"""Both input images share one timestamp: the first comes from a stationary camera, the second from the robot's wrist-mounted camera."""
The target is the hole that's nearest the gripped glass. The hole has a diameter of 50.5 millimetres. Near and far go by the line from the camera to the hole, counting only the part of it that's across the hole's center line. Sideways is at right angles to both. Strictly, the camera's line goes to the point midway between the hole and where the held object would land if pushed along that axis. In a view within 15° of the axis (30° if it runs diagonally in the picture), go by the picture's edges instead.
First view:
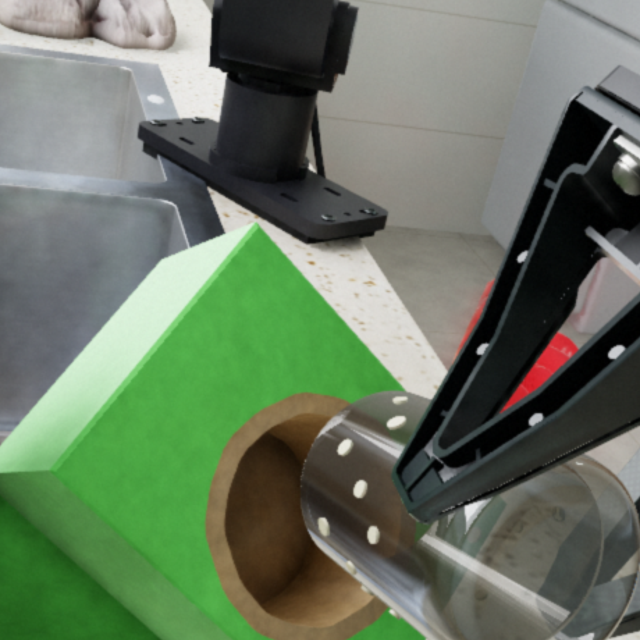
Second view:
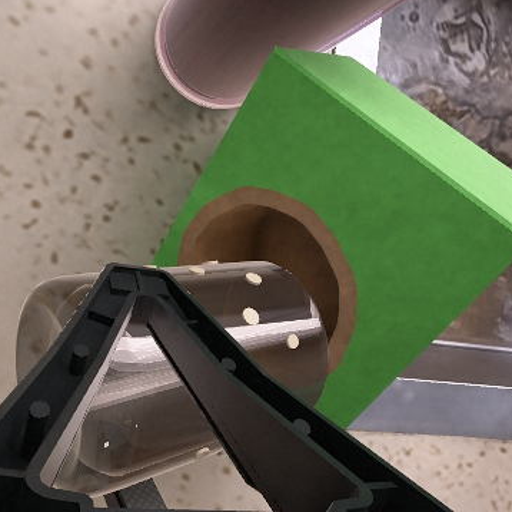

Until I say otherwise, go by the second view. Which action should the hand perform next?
Tilt the gripped glass's tail end 13 deg toward the bottom of the picture and 13 deg toward the viewer, pivoting on its leading end. Move the gripped glass 13.7 mm toward the top of the picture and 3.3 mm away from the viewer. Then push it straight in.
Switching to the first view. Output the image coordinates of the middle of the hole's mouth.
[317, 519]
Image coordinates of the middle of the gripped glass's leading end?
[379, 478]
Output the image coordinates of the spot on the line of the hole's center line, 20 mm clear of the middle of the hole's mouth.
[368, 521]
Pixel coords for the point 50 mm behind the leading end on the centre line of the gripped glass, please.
[511, 553]
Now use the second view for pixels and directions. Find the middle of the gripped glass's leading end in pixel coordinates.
[270, 340]
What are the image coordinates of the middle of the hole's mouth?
[257, 290]
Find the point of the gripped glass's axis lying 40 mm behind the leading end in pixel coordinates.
[141, 368]
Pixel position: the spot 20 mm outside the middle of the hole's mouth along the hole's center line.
[217, 309]
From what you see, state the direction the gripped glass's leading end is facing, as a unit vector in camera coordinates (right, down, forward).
[0.83, -0.06, 0.55]
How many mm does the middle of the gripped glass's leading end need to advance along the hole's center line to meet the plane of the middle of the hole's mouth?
10.5 mm
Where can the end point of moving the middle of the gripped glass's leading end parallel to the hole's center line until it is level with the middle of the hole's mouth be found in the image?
[289, 329]
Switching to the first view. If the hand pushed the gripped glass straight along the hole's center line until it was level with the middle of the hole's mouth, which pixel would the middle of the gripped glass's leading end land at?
[352, 479]
